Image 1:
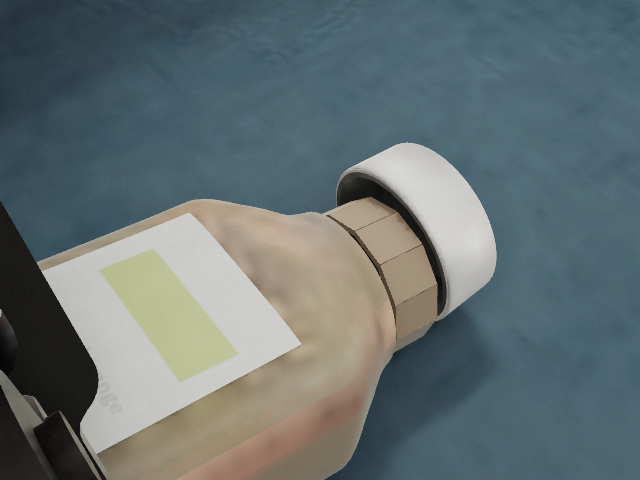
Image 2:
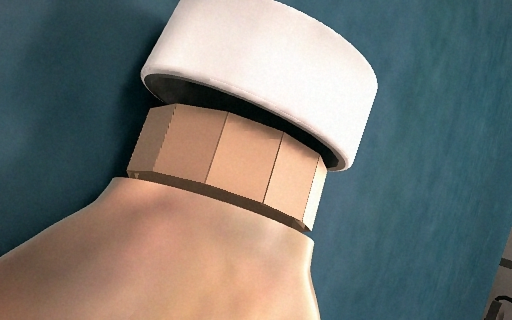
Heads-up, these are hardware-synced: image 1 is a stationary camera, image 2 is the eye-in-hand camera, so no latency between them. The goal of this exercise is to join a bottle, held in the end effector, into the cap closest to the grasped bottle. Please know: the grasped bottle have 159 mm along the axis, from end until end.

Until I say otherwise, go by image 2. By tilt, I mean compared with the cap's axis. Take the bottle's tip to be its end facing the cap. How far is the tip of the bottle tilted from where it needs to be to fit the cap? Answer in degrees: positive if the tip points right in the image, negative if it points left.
-6°
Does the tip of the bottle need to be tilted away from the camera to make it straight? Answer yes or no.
no
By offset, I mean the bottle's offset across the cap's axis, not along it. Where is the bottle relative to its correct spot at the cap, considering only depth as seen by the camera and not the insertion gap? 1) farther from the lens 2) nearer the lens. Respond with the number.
1
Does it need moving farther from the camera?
No.
